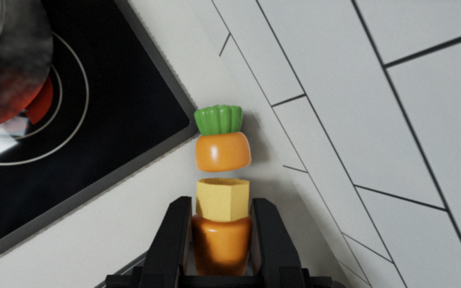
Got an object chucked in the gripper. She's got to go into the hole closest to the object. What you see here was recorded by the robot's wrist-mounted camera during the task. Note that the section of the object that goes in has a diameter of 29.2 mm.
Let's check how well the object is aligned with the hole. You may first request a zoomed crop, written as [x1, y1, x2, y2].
[120, 108, 300, 288]
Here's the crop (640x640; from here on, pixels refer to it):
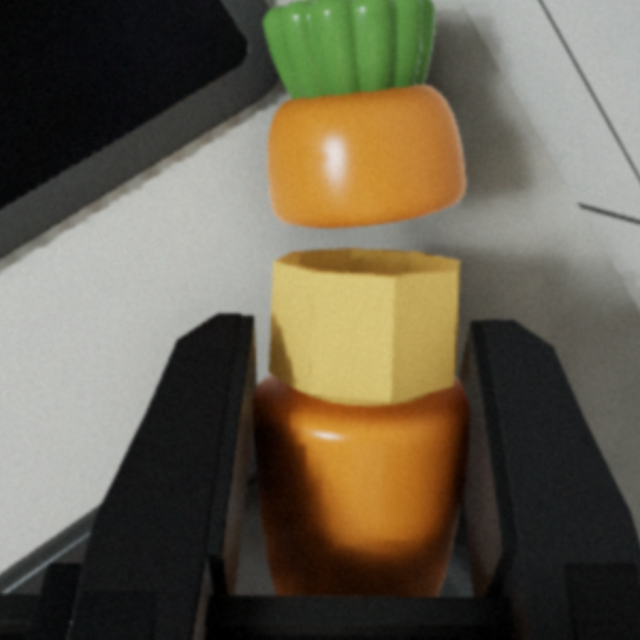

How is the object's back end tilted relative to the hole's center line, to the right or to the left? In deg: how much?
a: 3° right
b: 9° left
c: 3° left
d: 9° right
b

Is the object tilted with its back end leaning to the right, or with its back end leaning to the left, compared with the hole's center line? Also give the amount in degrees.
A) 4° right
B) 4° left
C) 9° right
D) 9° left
D

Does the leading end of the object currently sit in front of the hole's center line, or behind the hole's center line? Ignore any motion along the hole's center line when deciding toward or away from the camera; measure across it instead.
in front

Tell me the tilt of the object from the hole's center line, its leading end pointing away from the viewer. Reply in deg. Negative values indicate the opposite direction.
5

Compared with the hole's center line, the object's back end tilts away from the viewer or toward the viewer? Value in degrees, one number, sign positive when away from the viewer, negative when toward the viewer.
-5
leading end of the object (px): (369,260)
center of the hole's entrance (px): (370,208)
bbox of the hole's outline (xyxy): [289, 193, 452, 227]
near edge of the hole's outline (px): (372,224)
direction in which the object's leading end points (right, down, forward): [0.04, -1.00, 0.03]
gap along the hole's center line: 5.1 mm
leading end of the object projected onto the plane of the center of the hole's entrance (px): (366,229)
